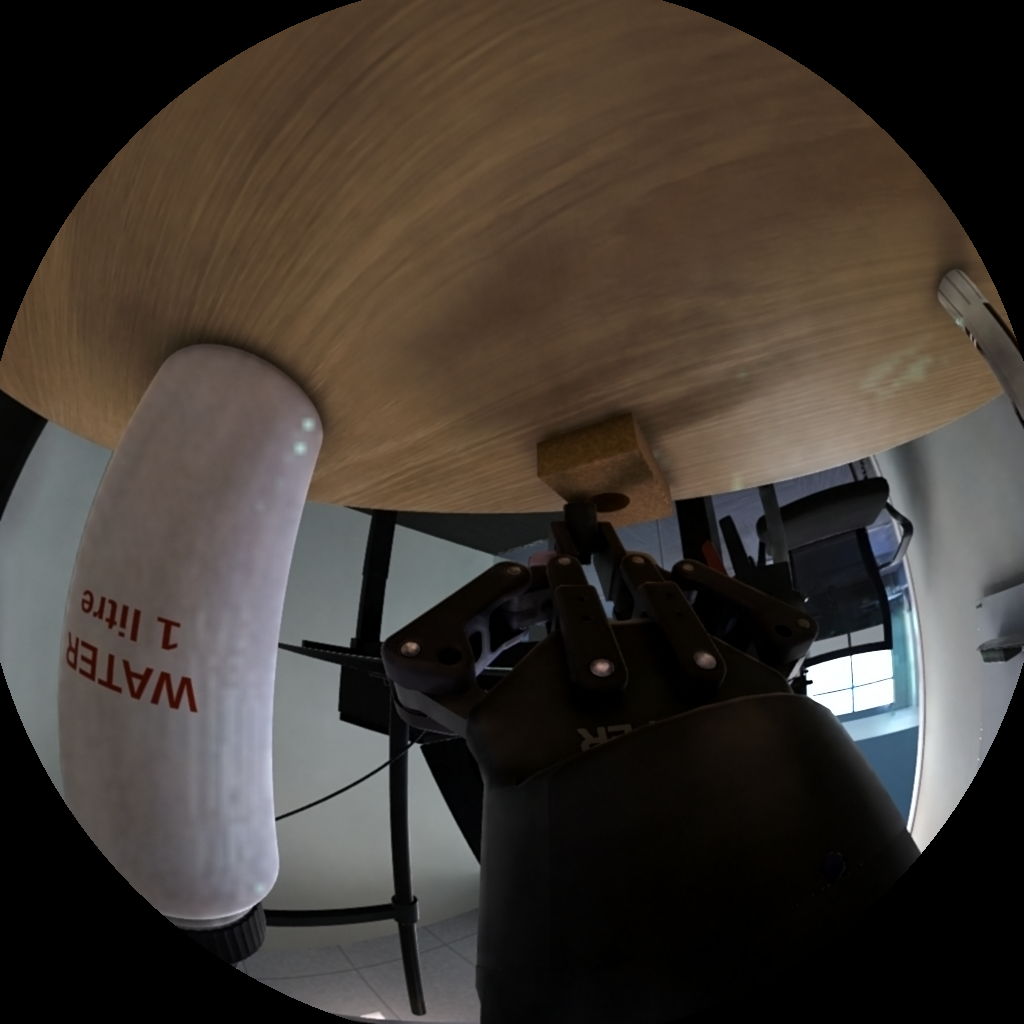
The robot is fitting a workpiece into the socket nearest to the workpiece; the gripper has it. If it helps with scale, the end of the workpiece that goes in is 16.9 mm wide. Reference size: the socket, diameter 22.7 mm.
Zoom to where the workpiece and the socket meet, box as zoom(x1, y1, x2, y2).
zoom(450, 420, 650, 620)
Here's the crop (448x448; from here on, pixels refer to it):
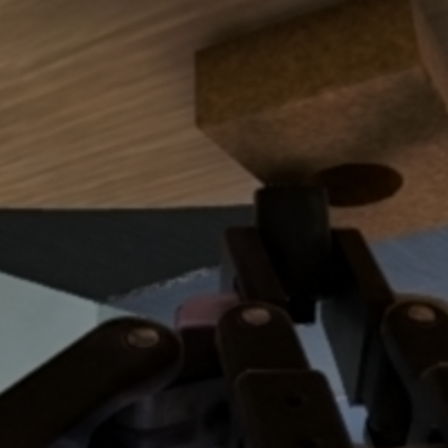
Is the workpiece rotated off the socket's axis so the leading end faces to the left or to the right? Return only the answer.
right
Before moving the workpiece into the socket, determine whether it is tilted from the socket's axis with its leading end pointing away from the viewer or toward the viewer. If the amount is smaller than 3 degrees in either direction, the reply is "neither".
toward
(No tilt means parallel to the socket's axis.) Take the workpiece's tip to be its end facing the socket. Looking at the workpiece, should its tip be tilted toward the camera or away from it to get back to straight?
away
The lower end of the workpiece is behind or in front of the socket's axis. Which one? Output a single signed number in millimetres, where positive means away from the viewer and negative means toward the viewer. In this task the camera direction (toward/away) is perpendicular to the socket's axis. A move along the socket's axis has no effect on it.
-7
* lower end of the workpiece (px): (290, 190)
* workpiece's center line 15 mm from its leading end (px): (291, 260)
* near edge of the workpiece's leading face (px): (287, 183)
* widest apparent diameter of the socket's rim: 104 px
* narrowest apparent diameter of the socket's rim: 44 px
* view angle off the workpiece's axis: 79.2 degrees
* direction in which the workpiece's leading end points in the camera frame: [0.01, -0.99, 0.17]
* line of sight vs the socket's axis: 64.9 degrees
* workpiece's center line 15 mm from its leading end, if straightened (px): (294, 256)
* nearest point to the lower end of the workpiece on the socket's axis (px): (353, 199)
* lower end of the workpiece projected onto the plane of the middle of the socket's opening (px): (289, 177)
